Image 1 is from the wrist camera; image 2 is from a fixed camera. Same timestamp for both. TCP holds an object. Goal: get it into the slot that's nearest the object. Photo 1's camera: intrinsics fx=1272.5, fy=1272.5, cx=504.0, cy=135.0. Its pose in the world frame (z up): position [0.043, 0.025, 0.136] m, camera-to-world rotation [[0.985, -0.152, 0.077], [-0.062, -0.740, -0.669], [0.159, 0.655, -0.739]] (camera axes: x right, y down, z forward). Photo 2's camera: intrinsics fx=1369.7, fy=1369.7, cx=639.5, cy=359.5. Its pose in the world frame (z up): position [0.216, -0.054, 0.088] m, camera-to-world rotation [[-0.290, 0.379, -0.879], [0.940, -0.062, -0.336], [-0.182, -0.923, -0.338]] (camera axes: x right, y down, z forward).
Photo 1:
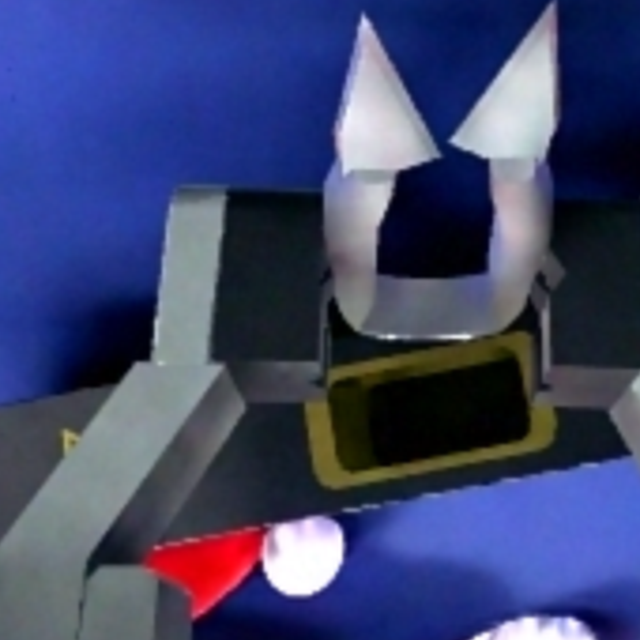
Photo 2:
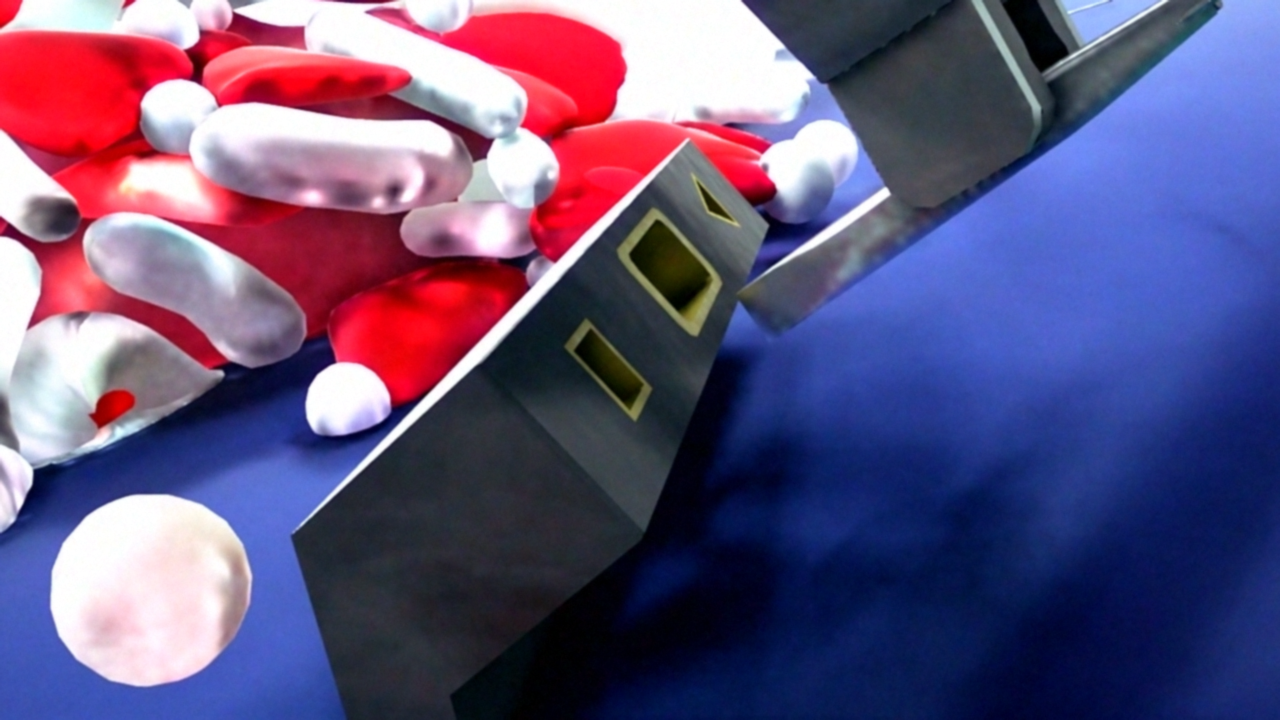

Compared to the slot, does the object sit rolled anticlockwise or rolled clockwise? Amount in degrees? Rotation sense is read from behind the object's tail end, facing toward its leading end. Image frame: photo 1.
Clockwise, 9°
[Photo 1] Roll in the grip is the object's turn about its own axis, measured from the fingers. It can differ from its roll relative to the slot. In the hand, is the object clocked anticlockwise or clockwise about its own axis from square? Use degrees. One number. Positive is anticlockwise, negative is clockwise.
2
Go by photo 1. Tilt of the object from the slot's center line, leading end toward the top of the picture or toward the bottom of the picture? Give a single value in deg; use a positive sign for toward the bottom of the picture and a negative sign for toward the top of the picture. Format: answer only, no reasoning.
5
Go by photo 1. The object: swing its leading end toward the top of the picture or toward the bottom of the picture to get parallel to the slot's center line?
Up
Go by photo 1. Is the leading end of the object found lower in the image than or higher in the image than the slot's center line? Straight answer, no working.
Higher
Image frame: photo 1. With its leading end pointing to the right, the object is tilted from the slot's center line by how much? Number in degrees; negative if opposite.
-11
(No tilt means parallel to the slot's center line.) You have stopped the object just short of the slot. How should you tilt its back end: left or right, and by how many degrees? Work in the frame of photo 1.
Left, 11°
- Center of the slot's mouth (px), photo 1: (428, 409)
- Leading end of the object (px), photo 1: (428, 309)
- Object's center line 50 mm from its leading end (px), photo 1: (438, 216)
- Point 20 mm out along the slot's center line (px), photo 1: (399, 407)
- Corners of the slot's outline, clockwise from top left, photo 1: (324, 381), (516, 343), (534, 438), (338, 476)
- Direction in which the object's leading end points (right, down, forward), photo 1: [-0.08, 0.31, 0.95]
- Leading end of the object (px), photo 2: (757, 314)
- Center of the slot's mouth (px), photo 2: (673, 267)
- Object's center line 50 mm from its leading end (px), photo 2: (1065, 95)
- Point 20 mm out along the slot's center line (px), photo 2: (778, 173)
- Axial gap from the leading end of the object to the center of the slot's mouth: 0.005 m
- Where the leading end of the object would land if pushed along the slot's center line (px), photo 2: (729, 337)
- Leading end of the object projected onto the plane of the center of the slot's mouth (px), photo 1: (435, 313)
